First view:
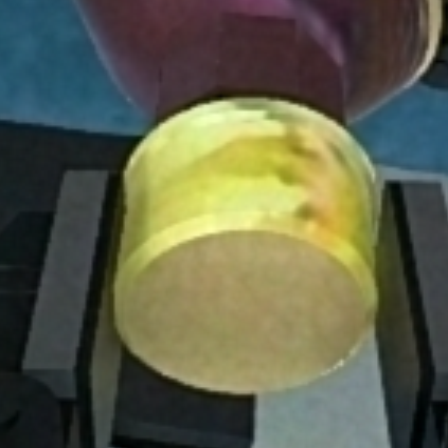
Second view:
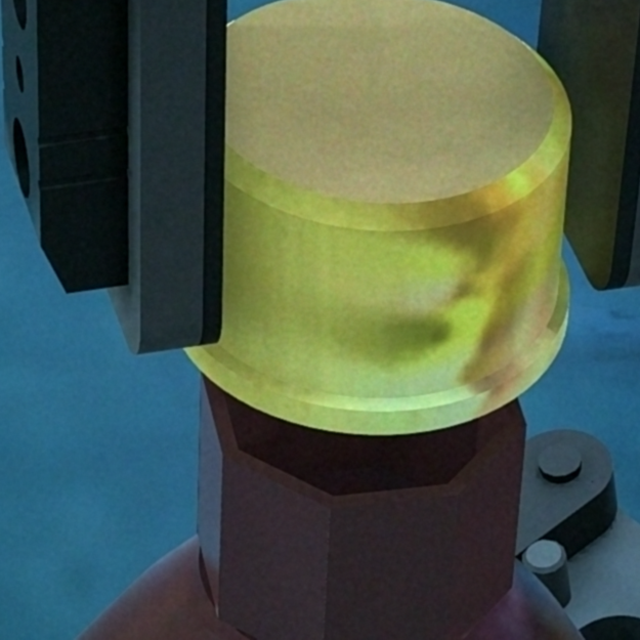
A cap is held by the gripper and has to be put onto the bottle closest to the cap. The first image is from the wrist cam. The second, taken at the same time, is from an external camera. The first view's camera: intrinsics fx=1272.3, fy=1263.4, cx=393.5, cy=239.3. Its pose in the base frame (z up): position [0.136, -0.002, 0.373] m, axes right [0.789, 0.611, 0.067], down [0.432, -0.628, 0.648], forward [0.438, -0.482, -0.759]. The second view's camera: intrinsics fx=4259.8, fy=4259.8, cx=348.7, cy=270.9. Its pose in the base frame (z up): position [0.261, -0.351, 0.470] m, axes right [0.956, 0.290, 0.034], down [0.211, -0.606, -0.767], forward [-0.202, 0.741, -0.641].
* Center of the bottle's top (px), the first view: (248,168)
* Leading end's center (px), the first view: (250,197)
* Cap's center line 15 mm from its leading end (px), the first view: (250,273)
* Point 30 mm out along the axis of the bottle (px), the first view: (243,318)
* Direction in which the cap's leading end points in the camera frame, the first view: [-0.08, -0.65, 0.75]
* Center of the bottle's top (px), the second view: (364,397)
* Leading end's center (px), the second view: (367,307)
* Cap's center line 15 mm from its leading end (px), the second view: (377,166)
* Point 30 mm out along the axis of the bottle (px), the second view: (377,115)
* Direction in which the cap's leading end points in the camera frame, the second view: [-0.05, 0.76, 0.64]
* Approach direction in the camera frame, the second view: [-0.03, 0.77, 0.64]
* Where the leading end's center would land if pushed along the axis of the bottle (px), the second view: (364,384)
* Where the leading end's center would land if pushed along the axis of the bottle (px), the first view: (252,159)
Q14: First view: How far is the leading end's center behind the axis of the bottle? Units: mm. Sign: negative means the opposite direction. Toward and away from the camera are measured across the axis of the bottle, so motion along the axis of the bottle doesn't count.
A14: -2
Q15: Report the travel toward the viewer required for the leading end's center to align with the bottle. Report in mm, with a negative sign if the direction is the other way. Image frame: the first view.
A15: -2
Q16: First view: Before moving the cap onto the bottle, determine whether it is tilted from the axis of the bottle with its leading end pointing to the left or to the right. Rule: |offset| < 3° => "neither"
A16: neither
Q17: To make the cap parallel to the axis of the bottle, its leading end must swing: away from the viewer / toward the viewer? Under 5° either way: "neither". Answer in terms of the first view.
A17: neither
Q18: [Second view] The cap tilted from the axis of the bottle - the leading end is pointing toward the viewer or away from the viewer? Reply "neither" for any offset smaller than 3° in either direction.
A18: neither
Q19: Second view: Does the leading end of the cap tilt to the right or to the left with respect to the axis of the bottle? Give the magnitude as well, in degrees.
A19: 1° left
